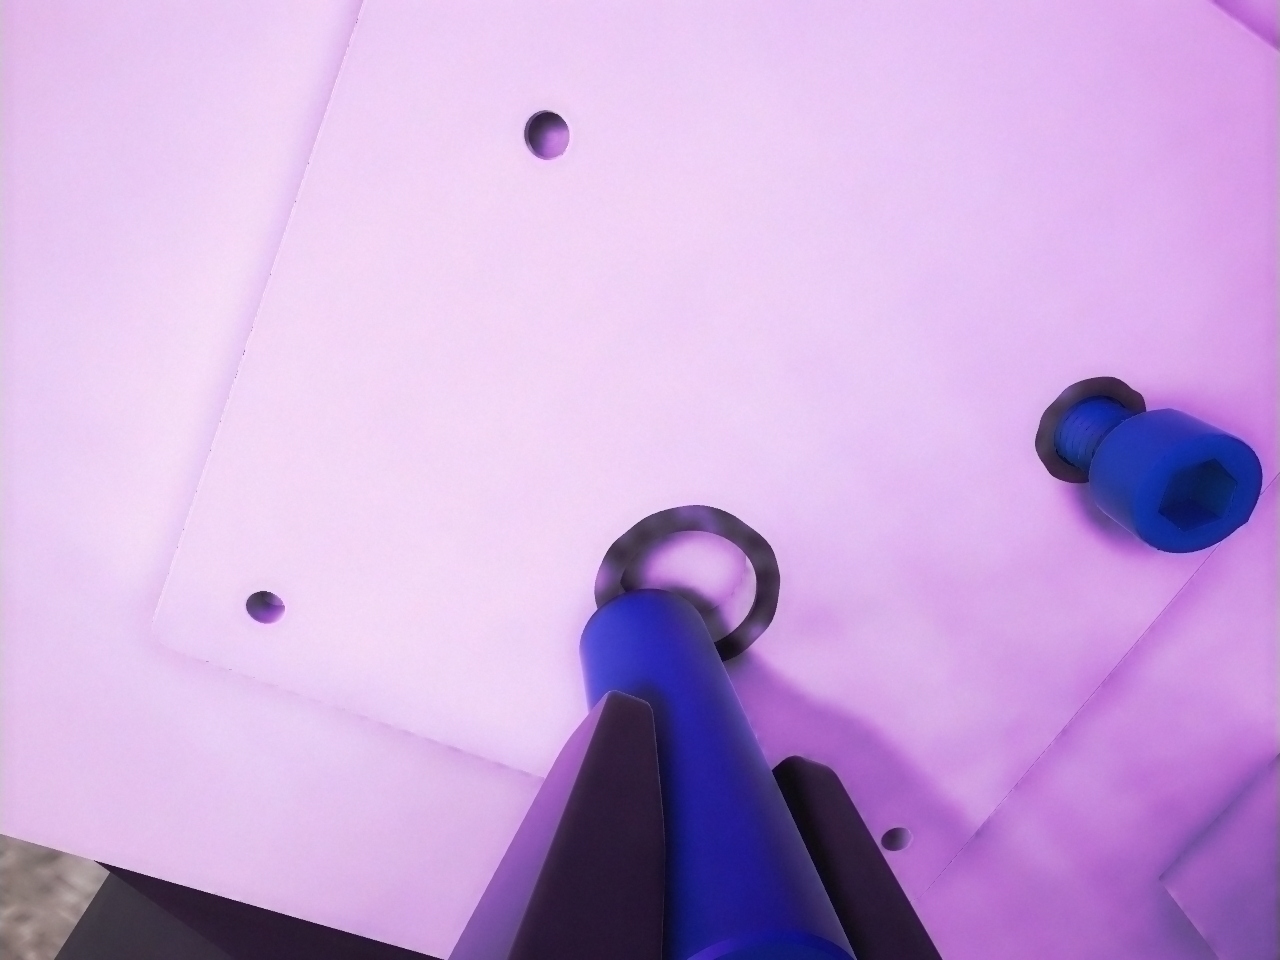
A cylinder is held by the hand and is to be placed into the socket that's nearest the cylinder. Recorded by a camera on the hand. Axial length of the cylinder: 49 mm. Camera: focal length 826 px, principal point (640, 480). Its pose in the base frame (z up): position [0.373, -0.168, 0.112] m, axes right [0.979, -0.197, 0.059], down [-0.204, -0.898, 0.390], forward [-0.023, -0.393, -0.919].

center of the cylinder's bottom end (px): (643, 645)
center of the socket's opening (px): (688, 593)
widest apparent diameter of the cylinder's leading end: 130 px
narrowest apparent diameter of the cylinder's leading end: 112 px
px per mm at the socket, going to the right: 8.4
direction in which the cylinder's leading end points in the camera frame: [-0.15, -0.32, 0.94]
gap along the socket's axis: 1.6 mm
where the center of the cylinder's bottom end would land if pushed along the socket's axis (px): (642, 637)
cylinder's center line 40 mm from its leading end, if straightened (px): (676, 947)
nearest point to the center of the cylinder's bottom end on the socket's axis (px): (689, 600)

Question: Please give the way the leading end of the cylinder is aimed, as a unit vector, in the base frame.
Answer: [-0.10, -0.05, -0.99]

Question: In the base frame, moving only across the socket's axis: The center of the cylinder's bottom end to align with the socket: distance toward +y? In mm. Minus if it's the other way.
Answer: 4.9

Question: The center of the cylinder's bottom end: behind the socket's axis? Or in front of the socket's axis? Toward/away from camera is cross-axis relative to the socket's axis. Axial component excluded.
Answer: behind

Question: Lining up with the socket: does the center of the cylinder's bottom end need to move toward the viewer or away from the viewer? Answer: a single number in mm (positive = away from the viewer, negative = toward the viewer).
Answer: -5.2

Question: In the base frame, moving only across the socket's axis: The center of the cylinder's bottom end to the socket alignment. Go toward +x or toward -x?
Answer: +x

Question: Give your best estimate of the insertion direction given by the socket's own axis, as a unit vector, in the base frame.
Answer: [0.00, 0.00, -1.00]

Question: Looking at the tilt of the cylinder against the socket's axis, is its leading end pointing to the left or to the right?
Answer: left

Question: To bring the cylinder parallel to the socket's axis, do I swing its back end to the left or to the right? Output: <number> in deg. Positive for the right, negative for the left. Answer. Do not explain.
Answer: -6

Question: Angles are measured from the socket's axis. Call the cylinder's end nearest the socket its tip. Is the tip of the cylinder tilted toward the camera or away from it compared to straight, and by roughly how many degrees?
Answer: Away from the camera, 3°

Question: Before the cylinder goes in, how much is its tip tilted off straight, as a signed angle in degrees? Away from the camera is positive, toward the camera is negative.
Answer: +3°
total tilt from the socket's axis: 6°
